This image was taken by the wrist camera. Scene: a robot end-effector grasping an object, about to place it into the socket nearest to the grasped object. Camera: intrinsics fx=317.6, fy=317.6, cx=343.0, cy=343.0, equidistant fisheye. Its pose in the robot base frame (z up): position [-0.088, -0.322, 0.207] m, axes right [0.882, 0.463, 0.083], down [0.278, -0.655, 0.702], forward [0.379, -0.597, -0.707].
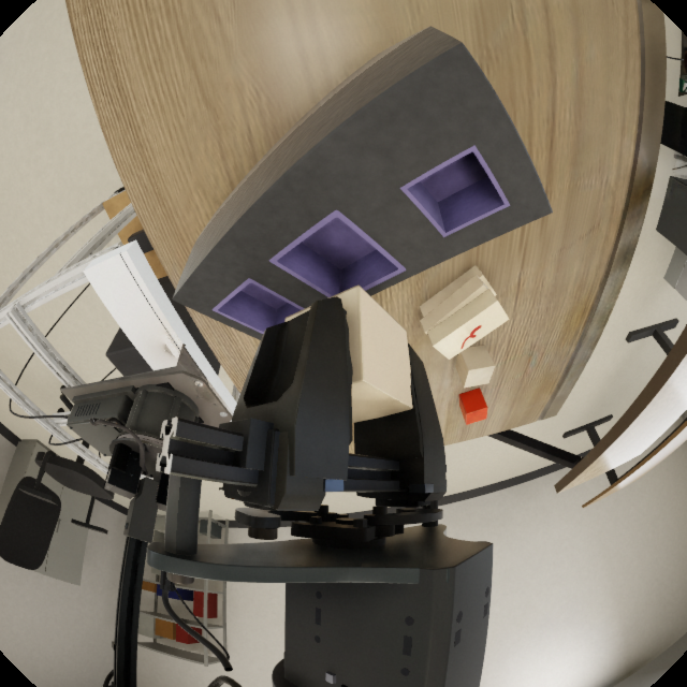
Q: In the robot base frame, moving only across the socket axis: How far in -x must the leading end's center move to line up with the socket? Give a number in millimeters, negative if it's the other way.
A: 4.0
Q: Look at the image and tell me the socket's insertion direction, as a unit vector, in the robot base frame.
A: [-0.03, 0.32, -0.95]
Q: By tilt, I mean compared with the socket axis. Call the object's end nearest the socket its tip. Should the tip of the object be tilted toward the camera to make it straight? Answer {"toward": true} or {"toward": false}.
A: {"toward": true}
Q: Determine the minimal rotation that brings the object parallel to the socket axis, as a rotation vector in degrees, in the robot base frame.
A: [3, -2, -1]
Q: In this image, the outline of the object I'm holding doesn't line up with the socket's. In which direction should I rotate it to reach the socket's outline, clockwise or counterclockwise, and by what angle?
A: Counterclockwise, 8°.
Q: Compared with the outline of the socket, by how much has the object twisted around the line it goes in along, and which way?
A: Clockwise, 8°.
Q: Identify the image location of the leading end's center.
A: (347,322)
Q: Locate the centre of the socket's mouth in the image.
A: (337,264)
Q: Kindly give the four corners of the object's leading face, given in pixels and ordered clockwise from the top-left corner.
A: (284,316), (358,282), (406,329), (340,351)
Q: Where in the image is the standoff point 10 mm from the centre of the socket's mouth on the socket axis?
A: (336,284)
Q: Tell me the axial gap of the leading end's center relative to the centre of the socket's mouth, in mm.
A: 25.9 mm
